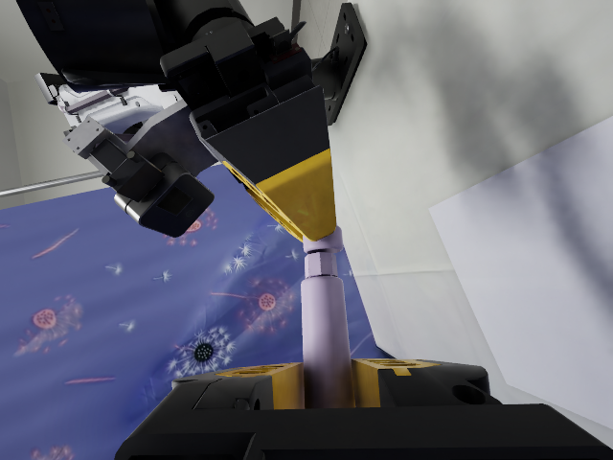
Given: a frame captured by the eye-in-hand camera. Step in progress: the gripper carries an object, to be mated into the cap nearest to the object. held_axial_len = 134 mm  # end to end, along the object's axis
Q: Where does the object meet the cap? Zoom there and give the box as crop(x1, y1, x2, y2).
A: crop(230, 210, 400, 380)
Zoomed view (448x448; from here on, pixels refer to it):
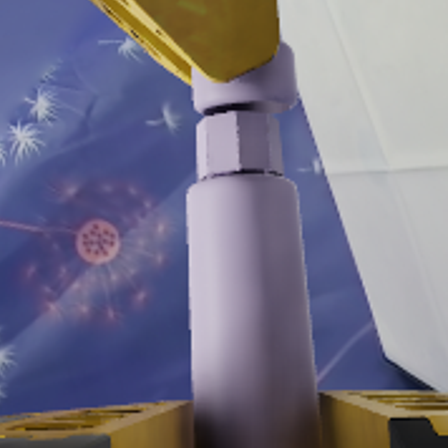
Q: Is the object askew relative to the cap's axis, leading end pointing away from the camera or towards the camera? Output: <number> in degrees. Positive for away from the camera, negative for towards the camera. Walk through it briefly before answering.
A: If it were straight, the object would be seen about 81° from end-on
It's seen about 73° from end-on
Its back end leans 81 - 73 = 8° towards the camera, so its leading end points away from the camera
Answer: 8
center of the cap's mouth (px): (246, 109)
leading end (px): (237, 123)
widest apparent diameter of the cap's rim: 89 px
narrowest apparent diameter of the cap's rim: 15 px
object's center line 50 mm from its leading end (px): (255, 401)
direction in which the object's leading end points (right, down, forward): [-0.04, -0.92, 0.40]
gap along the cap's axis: 2.8 mm
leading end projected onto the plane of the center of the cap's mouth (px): (236, 110)
